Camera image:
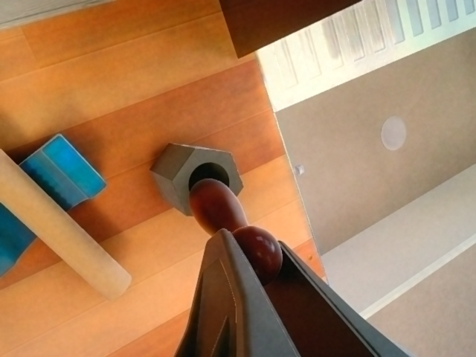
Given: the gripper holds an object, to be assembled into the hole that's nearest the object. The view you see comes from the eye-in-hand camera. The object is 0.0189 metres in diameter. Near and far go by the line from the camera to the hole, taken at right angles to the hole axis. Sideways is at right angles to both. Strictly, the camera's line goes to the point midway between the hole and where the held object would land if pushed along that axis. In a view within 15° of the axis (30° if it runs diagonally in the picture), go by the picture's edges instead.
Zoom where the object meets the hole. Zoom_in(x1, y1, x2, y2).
zoom_in(140, 120, 320, 300)
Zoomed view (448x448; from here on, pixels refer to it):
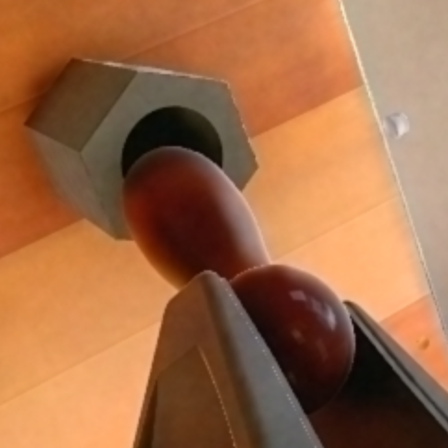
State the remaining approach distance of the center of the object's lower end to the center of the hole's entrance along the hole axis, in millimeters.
4 mm
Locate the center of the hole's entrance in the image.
x=173, y=159
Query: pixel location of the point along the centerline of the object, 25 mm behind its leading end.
x=201, y=236
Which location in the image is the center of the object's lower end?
x=167, y=191
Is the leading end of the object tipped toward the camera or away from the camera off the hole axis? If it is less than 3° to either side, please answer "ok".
Away
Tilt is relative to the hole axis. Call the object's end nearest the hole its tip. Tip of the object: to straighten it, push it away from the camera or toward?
Toward
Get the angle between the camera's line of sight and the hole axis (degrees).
22°
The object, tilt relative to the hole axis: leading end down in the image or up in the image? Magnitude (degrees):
Up, 9°
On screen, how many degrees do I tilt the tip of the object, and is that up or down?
9°, down
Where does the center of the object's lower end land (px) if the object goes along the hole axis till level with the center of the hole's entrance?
x=160, y=187
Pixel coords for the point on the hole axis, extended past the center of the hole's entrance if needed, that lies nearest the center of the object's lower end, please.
x=180, y=162
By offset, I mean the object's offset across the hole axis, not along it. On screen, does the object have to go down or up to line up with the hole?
Up
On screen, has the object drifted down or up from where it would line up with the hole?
Down
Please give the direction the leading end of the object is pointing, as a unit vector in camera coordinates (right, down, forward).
[-0.28, -0.24, 0.93]
